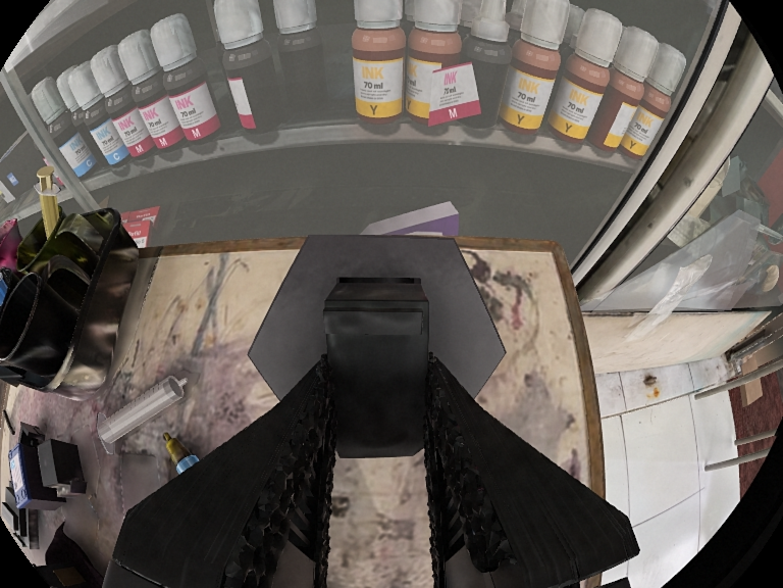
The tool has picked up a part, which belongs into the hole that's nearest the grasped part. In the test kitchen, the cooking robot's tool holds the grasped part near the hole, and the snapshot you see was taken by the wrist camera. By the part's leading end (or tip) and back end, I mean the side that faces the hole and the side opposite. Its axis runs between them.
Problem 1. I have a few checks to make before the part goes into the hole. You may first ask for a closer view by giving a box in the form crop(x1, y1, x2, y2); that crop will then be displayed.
crop(250, 230, 540, 520)
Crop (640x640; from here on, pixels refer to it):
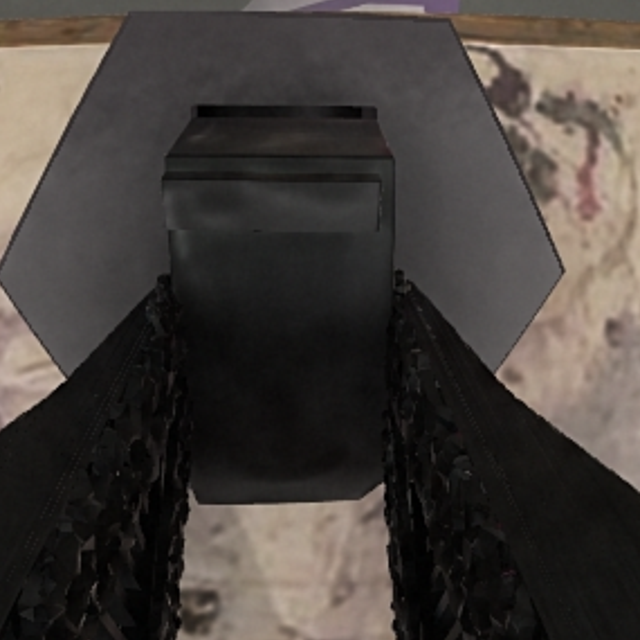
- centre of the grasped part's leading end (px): [289, 292]
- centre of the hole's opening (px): [287, 282]
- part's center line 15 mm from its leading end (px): [287, 341]
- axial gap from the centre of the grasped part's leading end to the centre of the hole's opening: 4.1 mm
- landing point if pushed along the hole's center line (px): [287, 282]
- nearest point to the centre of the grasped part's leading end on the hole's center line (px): [289, 292]

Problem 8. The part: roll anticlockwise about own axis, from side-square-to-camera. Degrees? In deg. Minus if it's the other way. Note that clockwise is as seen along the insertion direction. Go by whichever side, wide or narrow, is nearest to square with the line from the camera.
2

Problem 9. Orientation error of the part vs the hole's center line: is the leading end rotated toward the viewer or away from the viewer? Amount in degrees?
toward, 4 degrees

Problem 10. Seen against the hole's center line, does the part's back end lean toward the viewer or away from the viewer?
away

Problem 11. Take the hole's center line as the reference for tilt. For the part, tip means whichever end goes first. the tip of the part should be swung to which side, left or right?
left

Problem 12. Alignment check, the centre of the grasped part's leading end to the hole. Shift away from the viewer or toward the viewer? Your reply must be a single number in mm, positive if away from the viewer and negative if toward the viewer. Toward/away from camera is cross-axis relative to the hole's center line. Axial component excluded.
-0.1
